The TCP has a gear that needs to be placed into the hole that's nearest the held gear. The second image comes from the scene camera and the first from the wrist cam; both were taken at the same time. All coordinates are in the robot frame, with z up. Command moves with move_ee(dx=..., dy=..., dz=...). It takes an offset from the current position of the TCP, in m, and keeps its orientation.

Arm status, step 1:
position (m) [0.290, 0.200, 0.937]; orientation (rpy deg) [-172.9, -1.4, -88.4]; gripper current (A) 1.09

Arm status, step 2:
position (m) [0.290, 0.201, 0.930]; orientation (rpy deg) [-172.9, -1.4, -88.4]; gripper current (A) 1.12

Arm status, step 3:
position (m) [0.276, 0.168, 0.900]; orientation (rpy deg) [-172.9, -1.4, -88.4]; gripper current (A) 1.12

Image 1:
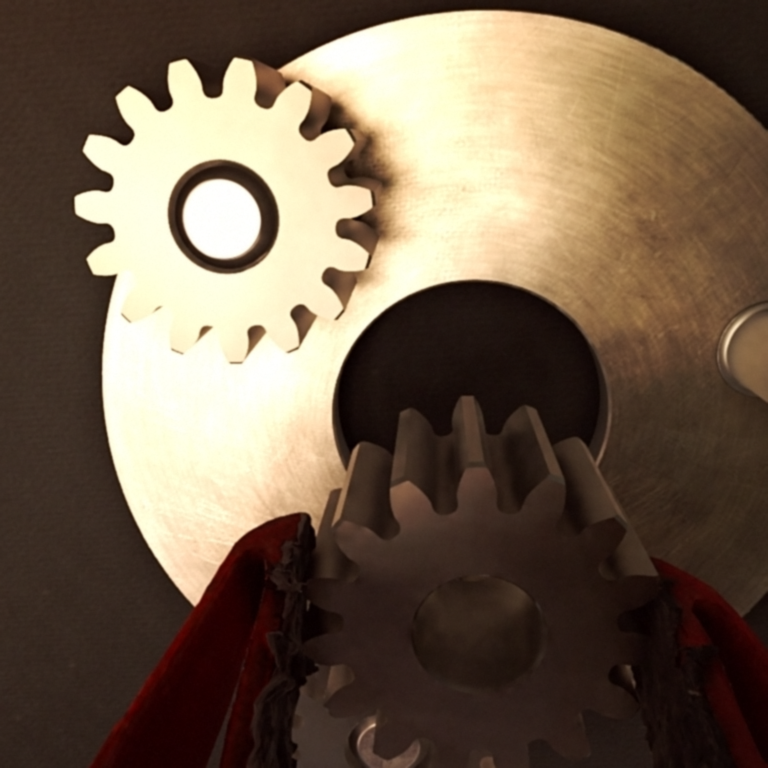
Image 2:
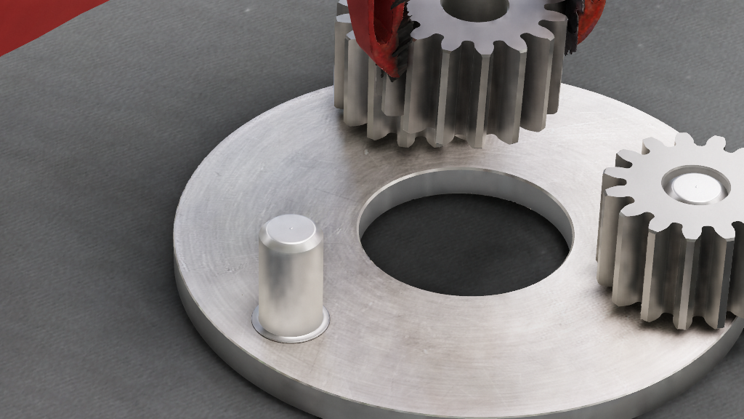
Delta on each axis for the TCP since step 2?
[-0.014, -0.033, -0.030]
